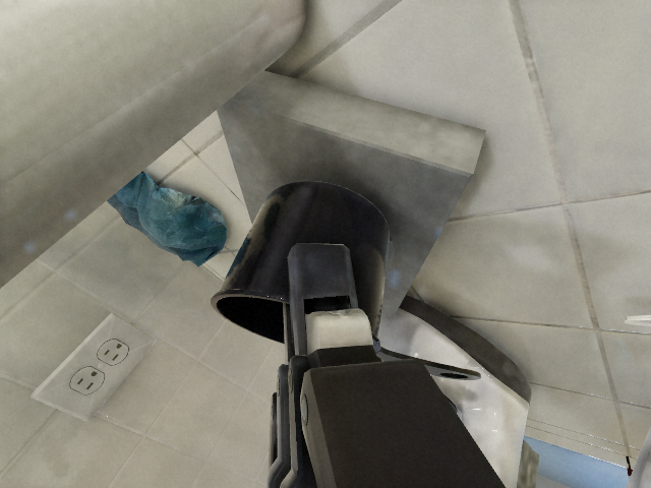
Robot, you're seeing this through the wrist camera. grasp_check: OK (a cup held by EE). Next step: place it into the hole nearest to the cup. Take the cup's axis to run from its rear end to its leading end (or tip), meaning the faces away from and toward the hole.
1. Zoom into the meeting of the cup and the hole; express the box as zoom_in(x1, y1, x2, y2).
zoom_in(180, 40, 450, 310)
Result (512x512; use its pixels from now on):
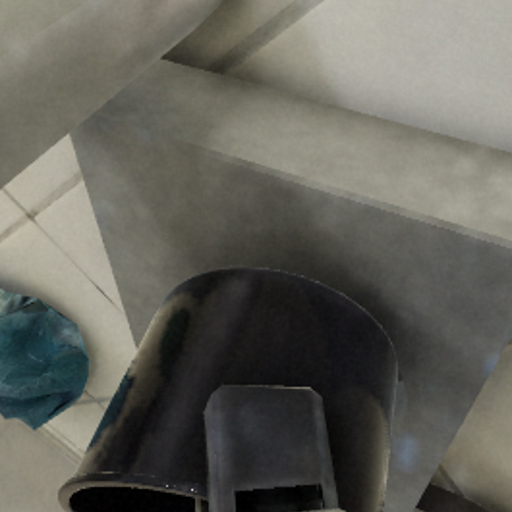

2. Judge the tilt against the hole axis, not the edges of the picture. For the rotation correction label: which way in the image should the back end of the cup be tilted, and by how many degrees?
Left, 13°

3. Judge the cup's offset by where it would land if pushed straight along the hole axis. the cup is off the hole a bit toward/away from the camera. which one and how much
toward, 20.6 mm

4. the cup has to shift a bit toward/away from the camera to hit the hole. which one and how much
away, 20.6 mm

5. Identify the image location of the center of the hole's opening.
[291, 371]

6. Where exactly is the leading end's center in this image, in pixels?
[277, 347]

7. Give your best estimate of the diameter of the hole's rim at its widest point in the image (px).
238 px

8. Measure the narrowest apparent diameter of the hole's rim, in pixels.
132 px

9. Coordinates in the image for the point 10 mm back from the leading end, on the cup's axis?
[269, 375]

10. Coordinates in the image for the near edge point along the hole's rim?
[334, 305]

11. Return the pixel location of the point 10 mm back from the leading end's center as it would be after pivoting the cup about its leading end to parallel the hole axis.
[262, 372]

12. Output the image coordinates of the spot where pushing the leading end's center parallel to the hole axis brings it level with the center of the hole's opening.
[290, 326]

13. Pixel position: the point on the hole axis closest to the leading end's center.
[280, 390]
